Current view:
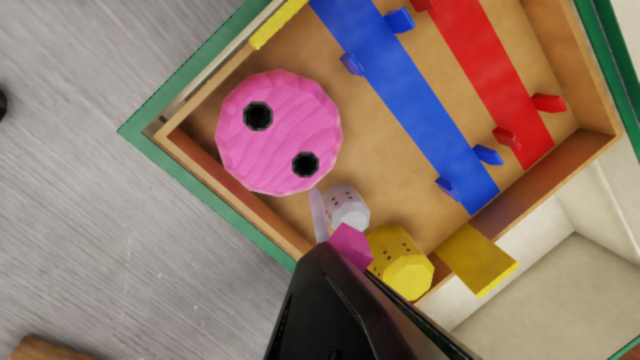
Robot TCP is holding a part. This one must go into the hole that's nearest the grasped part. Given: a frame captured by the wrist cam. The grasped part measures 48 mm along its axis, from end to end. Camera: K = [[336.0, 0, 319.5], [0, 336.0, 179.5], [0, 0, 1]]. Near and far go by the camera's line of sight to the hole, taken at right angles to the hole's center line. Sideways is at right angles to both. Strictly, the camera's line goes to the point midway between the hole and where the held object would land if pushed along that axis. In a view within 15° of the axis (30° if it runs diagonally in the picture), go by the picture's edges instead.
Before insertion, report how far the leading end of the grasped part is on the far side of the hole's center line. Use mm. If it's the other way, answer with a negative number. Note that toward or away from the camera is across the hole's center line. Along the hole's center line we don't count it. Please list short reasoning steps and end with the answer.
Leading end at (313, 189), hole at (305, 164)
Gap along the axis ≈ 6.4 mm
Pushed straight in, it lands at (310, 182)
Its miss has a component of 17.9 px away from the camera
Scale that way ≈ 2.53 px/mm
Offset = 17.9 / 2.53 = 7.1 mm
Answer: 7.1
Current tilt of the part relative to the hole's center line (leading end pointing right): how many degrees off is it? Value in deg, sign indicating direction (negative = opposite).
7
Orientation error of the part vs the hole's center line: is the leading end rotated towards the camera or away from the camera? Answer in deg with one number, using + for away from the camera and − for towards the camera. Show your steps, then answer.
Leading end at (313, 189)
30 mm back along its center line: (323, 239)
If it were straight, that would be at (333, 230)
The difference has a component of 4.4 px away from the camera
At about 3.12 px/mm, that's 4.4 / 3.12 = 1.4 mm
Its tail end leans asin(1.4 / 30) = 3° that way, so its leading end points towards the camera
Answer: -3
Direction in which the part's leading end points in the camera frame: [-0.11, -0.44, 0.89]
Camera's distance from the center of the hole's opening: 12.2 cm
